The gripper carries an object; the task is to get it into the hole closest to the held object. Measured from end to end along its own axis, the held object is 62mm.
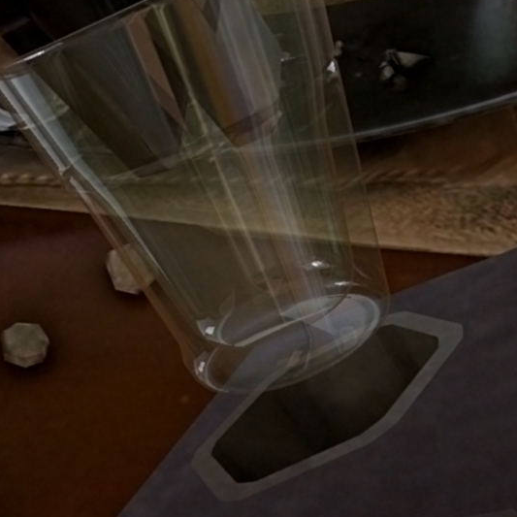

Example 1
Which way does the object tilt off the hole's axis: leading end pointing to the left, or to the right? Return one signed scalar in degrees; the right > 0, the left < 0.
-8

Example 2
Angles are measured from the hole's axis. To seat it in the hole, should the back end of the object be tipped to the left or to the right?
left

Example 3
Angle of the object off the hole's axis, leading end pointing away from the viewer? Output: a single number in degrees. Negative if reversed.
7

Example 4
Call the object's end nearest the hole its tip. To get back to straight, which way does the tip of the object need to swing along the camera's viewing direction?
Toward the camera

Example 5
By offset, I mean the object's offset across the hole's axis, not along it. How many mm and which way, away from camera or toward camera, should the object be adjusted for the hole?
3 mm away from the camera.

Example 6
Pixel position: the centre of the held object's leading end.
(292, 339)

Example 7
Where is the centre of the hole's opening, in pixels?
(319, 397)

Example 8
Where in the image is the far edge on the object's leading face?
(273, 307)

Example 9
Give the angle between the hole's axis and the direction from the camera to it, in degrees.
70°

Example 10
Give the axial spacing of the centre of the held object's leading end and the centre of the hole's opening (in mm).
12 mm

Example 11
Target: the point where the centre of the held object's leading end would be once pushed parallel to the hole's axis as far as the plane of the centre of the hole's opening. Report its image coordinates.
(330, 397)

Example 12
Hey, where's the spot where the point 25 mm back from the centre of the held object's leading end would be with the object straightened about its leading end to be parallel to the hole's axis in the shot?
(214, 218)
